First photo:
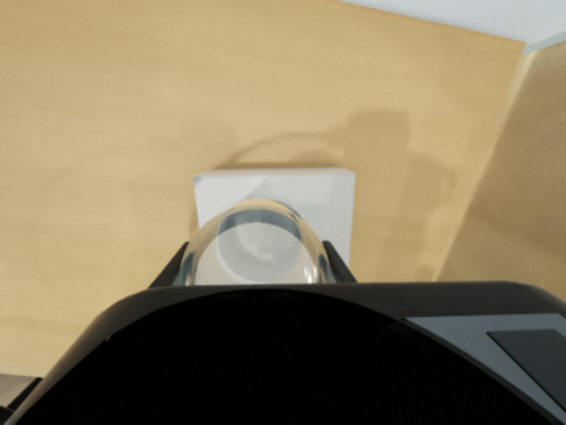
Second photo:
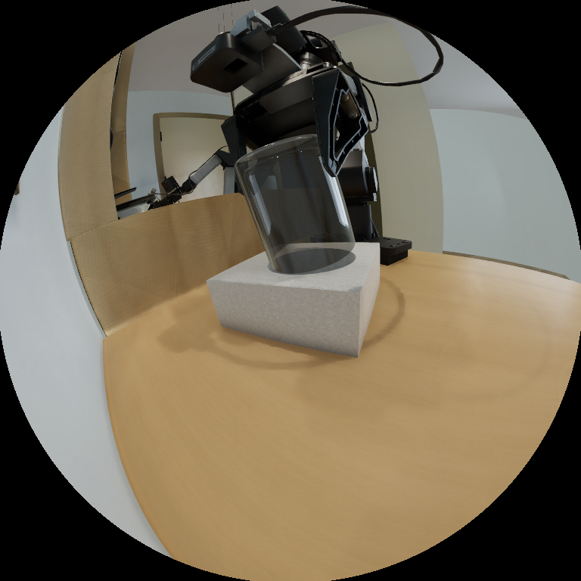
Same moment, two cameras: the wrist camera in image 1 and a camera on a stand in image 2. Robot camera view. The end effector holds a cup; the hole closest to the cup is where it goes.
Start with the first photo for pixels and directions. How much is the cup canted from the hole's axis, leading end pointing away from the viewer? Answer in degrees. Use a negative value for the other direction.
13.8

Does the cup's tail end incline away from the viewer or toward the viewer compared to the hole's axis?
Toward

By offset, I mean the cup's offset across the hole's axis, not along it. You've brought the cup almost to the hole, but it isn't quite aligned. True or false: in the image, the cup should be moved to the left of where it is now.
False

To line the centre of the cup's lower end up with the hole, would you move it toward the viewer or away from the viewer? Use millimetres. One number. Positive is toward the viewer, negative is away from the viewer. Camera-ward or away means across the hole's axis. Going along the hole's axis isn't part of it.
-2.9

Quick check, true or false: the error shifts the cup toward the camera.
True

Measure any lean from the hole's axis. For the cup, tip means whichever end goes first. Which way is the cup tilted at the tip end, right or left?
Left

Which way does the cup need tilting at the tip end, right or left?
Right
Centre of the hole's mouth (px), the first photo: (263, 243)
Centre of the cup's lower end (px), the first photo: (259, 243)
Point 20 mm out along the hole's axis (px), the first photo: (262, 254)
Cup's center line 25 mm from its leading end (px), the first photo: (258, 250)
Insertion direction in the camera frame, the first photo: [-0.02, -0.29, 0.96]
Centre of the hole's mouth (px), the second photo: (311, 258)
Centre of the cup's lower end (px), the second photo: (311, 249)
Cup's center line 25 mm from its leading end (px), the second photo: (302, 221)
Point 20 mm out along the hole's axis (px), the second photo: (308, 236)
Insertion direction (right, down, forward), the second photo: [0.15, 0.91, 0.40]
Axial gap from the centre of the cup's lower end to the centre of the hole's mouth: 9.4 mm
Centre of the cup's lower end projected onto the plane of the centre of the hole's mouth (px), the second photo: (313, 260)
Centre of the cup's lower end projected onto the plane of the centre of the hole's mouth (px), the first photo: (259, 239)

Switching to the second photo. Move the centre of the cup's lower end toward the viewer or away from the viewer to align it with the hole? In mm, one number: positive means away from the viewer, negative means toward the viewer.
4.6

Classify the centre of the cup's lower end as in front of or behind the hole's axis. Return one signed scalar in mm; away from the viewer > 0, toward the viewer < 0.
-4.6
